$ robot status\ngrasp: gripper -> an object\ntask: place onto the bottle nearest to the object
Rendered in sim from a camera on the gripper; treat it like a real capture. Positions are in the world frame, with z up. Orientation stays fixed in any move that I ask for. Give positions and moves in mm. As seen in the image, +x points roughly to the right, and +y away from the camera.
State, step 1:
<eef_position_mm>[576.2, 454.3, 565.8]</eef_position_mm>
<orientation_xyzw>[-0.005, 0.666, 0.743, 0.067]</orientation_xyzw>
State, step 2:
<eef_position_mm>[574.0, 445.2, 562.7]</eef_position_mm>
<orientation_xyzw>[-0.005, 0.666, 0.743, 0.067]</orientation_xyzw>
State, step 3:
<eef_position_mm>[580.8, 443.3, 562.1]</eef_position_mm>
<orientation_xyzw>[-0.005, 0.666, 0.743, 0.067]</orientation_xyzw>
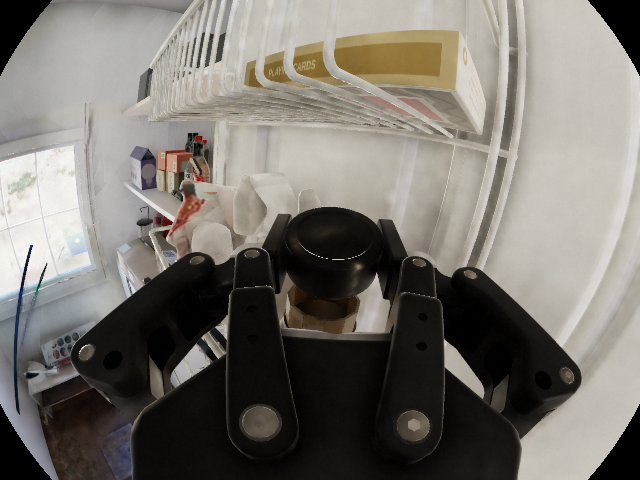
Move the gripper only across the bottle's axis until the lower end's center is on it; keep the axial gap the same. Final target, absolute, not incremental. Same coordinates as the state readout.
[580.3, 443.3, 562.1]
